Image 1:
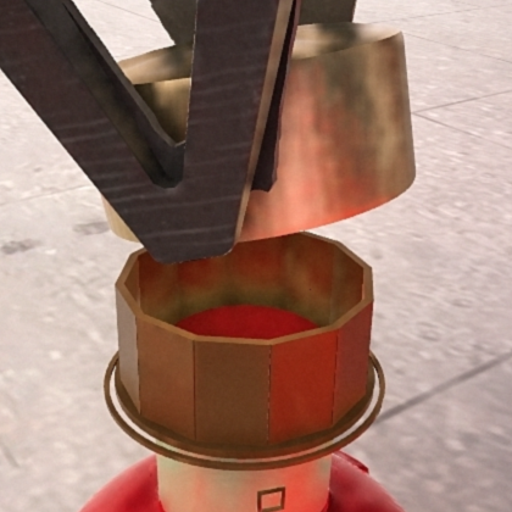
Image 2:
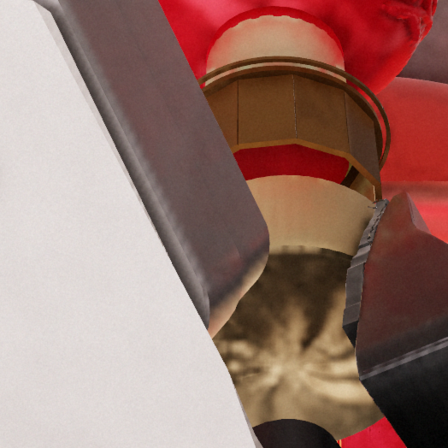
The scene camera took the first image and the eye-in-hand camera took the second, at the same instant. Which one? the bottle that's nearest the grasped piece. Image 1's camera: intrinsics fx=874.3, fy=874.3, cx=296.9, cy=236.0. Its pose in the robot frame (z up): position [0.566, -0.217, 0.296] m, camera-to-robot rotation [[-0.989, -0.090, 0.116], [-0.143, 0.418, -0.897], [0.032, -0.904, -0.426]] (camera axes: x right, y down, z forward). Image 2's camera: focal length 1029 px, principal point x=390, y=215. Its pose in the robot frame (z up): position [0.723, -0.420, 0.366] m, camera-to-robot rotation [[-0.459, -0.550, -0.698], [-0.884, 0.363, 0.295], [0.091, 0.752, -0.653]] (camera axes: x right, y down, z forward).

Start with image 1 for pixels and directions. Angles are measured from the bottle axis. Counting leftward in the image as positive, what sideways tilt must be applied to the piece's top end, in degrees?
-10°

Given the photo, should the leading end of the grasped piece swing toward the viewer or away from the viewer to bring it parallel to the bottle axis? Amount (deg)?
away, 9°

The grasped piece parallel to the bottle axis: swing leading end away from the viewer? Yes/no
yes

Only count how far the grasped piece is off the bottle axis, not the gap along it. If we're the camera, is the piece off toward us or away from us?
toward us

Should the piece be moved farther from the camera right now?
Yes
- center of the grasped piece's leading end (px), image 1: x=262, y=196
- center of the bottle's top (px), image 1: x=247, y=275
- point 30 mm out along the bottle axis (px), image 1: x=249, y=95
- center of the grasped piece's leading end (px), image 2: x=287, y=277
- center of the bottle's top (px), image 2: x=281, y=213
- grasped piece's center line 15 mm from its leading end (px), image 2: x=288, y=328
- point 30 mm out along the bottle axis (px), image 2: x=285, y=337
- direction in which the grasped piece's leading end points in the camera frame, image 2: [-0.10, -0.58, 0.81]
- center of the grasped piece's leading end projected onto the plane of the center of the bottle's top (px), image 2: x=285, y=220
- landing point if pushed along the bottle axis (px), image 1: x=261, y=278
